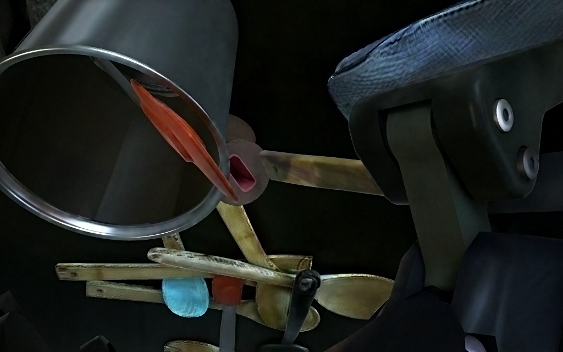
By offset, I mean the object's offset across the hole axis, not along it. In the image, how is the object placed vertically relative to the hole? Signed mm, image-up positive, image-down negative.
+13.0 mm
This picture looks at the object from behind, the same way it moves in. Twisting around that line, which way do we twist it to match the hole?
Counterclockwise.
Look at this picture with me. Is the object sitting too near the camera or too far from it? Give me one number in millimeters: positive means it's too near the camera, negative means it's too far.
-9.5 mm
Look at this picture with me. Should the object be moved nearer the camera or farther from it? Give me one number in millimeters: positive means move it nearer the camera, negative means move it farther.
+9.5 mm
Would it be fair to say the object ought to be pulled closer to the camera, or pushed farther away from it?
pulled
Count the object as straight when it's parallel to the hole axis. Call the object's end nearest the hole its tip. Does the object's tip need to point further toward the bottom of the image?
No
